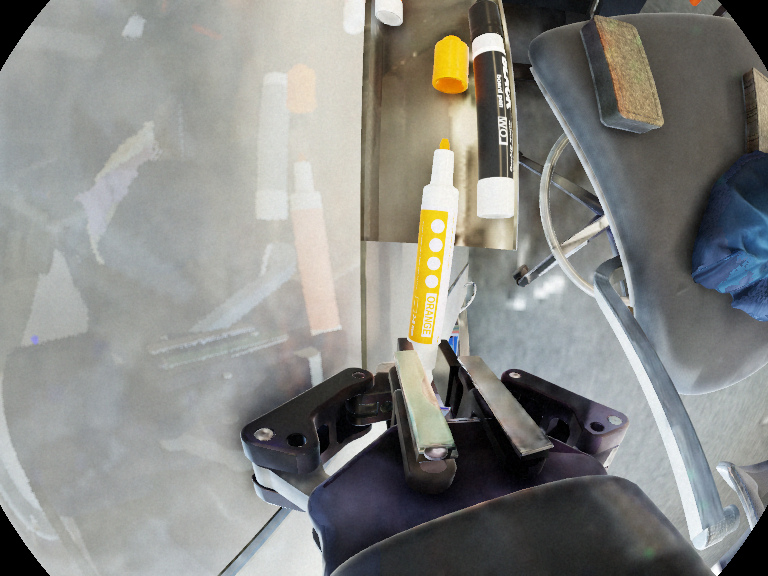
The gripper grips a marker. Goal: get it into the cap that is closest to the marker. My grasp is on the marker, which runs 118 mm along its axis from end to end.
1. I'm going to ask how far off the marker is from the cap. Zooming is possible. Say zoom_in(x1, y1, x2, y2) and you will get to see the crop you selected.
zoom_in(370, 70, 530, 230)
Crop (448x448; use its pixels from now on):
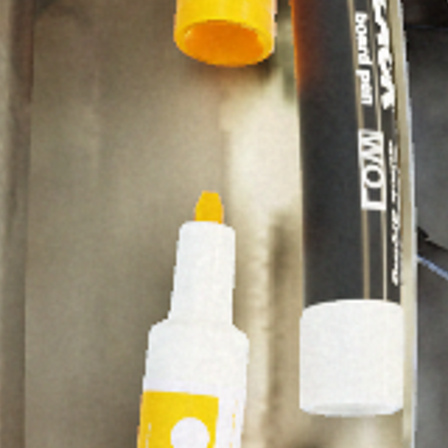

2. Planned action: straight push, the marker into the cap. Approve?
No. Tilt the marker's tail end 4 deg closer to the camera, pivoting on its leading end. Then guide it straight in.

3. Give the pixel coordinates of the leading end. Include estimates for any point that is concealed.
x=210, y=193

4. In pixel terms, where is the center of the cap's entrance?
x=224, y=43

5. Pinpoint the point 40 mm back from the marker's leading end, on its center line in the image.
x=191, y=420

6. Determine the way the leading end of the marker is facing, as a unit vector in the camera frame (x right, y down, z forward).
[0.08, -0.97, -0.23]

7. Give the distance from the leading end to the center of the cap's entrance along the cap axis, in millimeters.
30.7 mm

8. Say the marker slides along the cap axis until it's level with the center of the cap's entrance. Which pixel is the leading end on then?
x=220, y=42

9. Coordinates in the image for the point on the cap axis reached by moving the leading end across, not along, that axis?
x=214, y=193
